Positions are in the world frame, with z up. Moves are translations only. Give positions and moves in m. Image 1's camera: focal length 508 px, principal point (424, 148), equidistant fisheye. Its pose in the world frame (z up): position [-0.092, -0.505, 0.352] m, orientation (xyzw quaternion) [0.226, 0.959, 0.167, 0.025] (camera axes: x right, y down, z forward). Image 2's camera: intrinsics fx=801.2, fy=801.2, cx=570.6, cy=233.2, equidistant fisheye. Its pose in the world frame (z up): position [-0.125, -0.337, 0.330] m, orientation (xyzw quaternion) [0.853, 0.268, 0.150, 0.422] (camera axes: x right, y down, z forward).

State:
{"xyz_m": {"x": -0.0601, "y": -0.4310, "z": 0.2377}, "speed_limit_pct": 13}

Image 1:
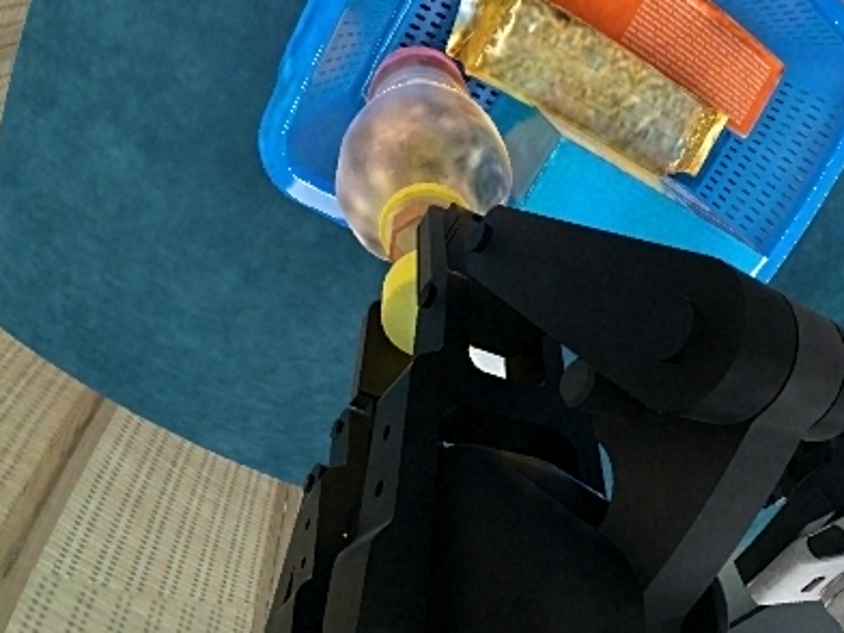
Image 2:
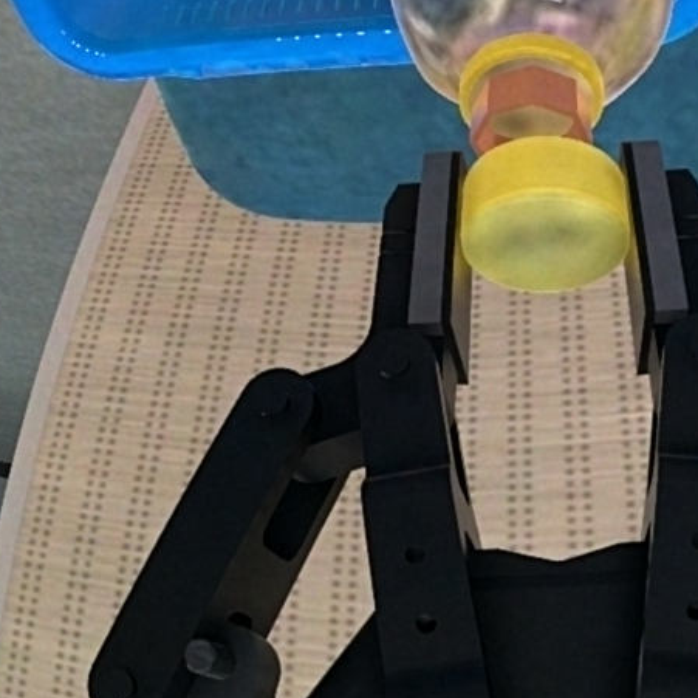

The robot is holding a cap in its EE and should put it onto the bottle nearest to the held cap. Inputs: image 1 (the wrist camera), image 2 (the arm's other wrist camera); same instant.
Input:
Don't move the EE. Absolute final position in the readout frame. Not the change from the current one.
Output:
{"x": -0.0601, "y": -0.4310, "z": 0.2377}

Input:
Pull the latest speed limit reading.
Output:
13%

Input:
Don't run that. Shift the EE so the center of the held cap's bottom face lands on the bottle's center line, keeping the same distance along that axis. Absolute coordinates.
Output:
{"x": -0.0601, "y": -0.4354, "z": 0.2377}
